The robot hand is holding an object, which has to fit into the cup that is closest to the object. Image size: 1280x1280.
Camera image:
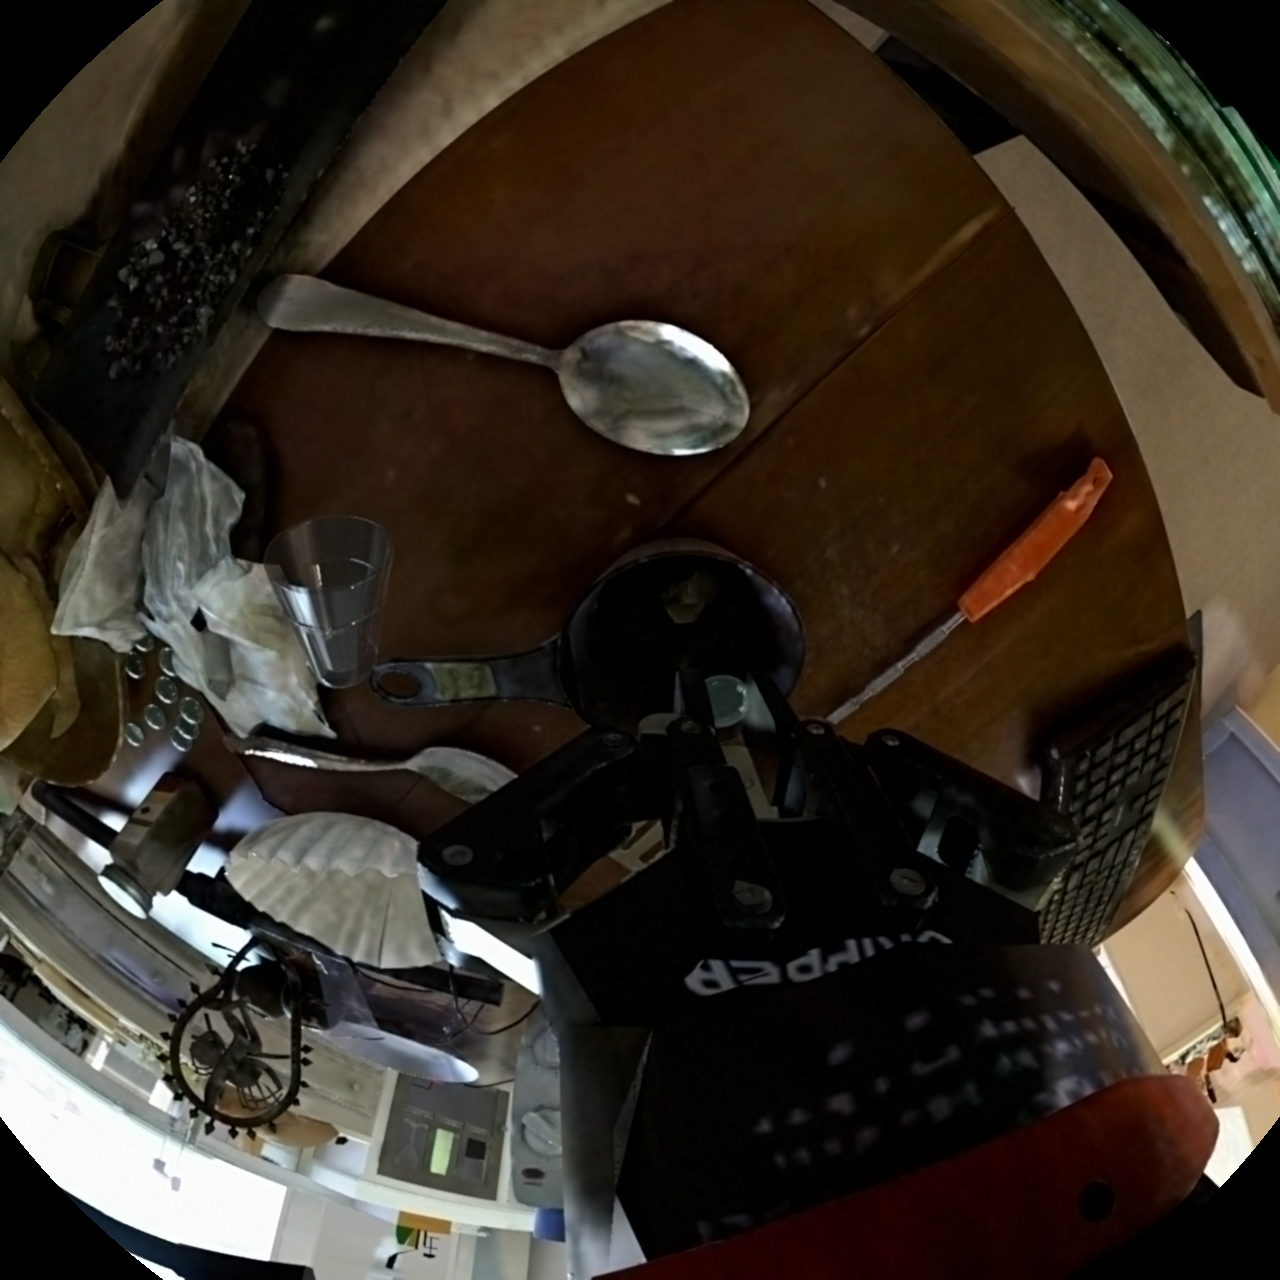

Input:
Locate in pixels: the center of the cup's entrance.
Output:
(684, 665)
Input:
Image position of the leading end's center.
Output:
(719, 694)
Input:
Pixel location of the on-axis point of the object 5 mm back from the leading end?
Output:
(721, 704)
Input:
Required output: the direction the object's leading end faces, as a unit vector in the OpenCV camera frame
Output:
[0.00, -0.56, 0.83]
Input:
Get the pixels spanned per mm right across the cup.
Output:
2.8
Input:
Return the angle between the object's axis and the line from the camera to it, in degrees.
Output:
40°
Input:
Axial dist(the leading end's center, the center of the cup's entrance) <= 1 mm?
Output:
No
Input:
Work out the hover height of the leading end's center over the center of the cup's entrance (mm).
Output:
21.6 mm
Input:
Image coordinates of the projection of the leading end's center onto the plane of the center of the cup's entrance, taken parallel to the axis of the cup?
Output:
(713, 658)
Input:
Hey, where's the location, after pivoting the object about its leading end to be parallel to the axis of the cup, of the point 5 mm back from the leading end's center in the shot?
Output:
(721, 703)
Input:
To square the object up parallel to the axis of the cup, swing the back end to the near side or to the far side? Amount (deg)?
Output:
Near side, 4°
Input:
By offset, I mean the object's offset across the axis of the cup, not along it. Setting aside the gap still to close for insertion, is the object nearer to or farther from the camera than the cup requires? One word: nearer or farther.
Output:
nearer
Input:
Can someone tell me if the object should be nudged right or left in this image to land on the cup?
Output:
It should be nudged left.
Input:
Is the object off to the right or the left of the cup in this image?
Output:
The right
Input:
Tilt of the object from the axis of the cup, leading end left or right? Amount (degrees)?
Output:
Left, 1°
